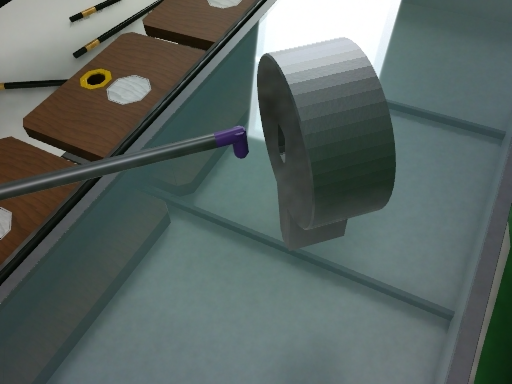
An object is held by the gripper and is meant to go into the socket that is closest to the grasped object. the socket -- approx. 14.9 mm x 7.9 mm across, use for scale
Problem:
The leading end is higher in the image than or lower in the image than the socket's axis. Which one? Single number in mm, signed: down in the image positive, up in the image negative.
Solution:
-3.9

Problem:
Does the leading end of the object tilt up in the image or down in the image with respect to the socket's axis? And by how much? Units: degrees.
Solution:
0°

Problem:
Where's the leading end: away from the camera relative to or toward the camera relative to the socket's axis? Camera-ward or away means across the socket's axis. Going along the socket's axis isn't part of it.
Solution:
toward
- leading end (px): (247, 141)
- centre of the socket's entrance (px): (281, 144)
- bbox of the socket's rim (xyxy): [277, 123, 285, 162]
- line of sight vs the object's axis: 83°
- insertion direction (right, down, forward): [0.96, -0.25, 0.13]
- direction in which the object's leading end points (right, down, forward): [0.96, -0.25, 0.12]
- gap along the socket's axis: 12.2 mm
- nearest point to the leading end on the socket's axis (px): (248, 152)
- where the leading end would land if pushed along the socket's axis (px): (281, 132)
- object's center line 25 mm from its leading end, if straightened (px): (174, 158)
